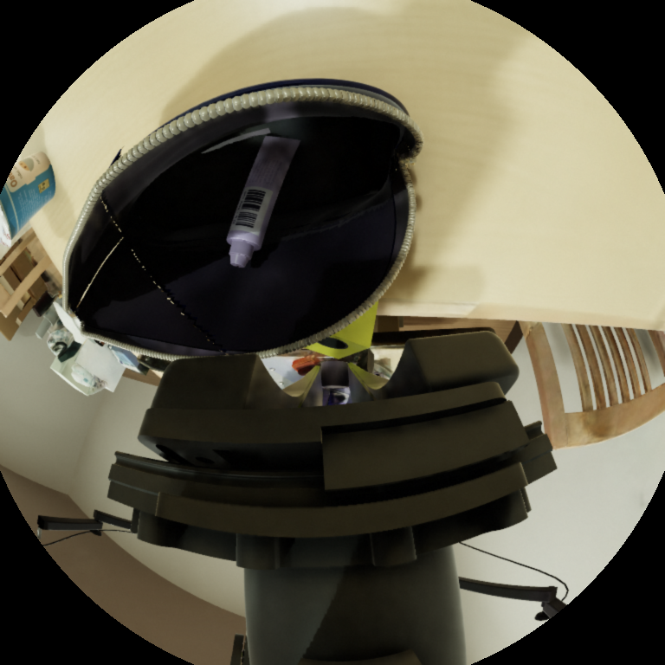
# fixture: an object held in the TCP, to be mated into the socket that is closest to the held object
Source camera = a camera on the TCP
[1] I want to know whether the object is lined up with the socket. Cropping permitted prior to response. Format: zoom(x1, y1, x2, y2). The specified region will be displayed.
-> zoom(290, 320, 390, 420)
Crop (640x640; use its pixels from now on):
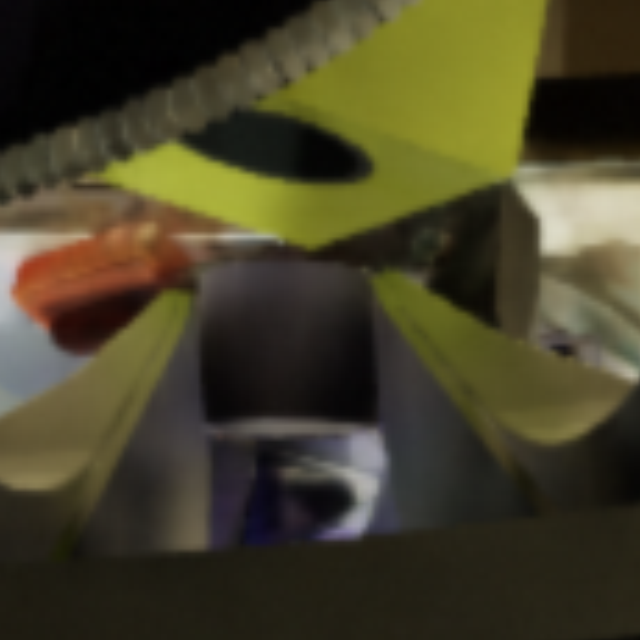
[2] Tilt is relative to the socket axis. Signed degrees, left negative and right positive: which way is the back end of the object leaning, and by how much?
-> +12°
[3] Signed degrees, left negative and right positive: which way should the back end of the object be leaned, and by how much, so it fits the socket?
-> -12°
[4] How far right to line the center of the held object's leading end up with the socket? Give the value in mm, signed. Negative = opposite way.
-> -5
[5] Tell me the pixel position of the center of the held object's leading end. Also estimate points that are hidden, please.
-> (289,279)
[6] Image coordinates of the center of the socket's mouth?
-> (266,145)
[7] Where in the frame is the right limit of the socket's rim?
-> (358,167)
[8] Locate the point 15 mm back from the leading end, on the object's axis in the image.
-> (287,430)
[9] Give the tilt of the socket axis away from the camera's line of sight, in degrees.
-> 73°
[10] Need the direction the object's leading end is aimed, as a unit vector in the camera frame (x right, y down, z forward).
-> [0.02, -0.94, 0.33]
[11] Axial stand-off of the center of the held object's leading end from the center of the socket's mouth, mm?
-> 12 mm
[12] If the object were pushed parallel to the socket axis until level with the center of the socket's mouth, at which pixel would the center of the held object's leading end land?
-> (315,169)
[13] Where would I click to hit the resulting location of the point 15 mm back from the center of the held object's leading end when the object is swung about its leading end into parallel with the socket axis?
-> (255,426)
